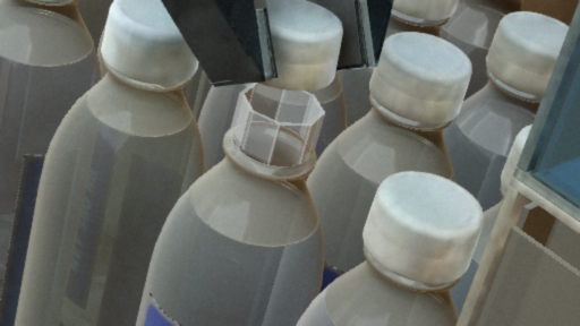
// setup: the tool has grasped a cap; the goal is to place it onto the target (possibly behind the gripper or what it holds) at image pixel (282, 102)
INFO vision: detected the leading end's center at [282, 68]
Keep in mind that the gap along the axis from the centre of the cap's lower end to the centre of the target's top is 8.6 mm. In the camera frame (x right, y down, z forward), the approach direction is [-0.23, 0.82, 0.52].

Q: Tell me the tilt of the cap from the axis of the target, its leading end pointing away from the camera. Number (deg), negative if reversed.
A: -5
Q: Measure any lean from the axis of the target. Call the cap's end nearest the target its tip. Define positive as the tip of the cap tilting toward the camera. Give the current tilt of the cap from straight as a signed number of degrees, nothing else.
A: 5
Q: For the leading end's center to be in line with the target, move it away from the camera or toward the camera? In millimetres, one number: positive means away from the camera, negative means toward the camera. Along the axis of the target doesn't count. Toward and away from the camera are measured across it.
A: -5.4
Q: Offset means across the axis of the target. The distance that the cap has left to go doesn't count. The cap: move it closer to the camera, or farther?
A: Closer
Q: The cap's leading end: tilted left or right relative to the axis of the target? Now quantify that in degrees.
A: 4° right
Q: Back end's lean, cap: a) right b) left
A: b
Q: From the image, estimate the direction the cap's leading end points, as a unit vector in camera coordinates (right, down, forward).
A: [-0.18, 0.88, 0.44]
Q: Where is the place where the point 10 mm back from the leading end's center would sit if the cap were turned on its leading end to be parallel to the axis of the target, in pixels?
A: [290, 40]
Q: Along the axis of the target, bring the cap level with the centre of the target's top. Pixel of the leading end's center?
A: [276, 92]
